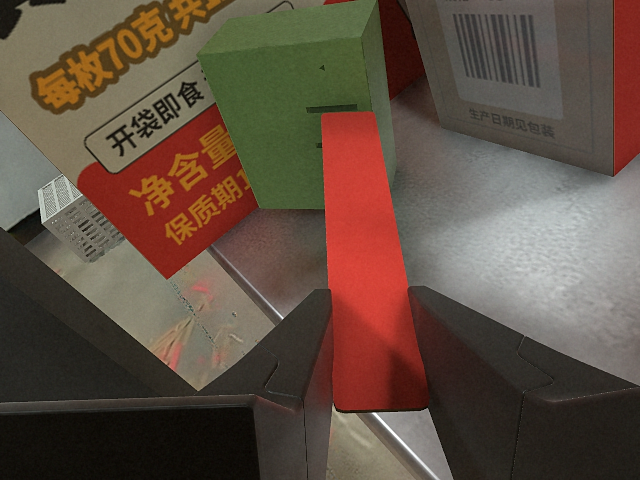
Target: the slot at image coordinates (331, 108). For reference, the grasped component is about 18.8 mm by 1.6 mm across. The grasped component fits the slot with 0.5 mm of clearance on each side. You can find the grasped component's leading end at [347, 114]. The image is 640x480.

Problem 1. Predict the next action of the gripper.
Tilt the grasped component's back end 14° left and 6° away from the camera, pivoting on its leading end. Turn it 11° counterclockwise, as seen from its back end. Move the grasped component 6 mm left and 6 mm away from the camera. Then push it straight in.
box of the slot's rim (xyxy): [305, 104, 358, 113]
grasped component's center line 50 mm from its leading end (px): [359, 211]
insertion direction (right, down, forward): [0.24, -0.73, 0.64]
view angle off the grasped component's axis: 32°
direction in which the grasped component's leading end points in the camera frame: [-0.02, -0.73, 0.68]
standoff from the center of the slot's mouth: 8 mm
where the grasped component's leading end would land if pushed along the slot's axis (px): [351, 102]
